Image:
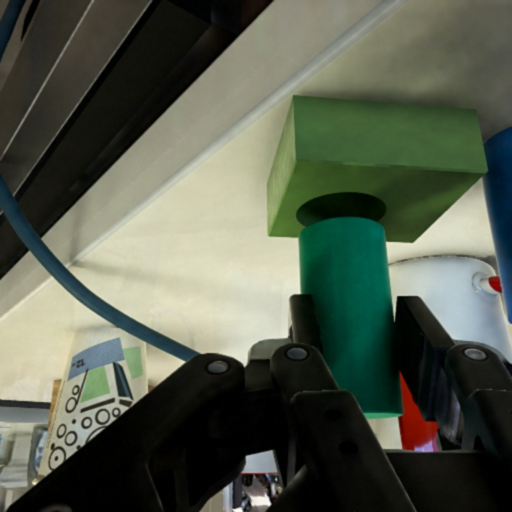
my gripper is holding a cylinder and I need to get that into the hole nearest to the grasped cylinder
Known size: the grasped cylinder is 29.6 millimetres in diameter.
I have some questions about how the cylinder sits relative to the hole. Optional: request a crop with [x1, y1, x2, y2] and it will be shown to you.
[190, 130, 490, 430]
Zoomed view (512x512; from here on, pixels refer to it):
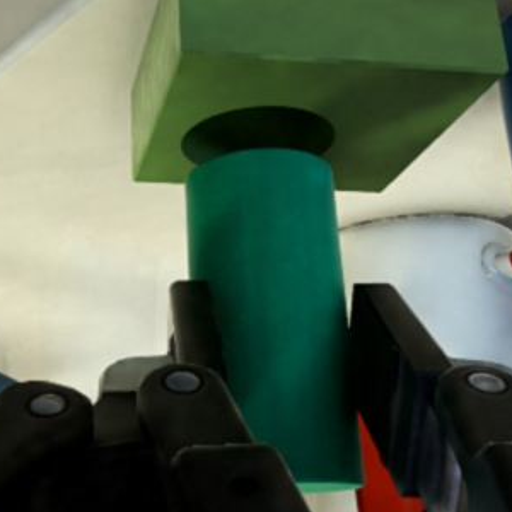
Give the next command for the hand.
Move the cylinder 0.51 cm toward the camera. Then push it straight in.
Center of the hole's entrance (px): (257, 142)
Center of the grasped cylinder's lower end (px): (257, 177)
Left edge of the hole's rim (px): (181, 149)
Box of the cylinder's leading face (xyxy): [184, 146, 332, 204]
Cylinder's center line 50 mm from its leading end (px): (275, 428)
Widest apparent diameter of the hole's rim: 155 px
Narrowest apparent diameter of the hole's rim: 67 px
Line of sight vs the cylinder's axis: 67°
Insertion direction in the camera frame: [-0.01, -0.93, 0.37]
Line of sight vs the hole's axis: 64°
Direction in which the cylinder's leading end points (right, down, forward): [-0.01, -0.93, 0.36]
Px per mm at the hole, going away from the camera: 2.2
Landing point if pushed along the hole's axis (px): (255, 153)
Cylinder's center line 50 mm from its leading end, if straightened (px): (276, 427)
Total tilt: 1°
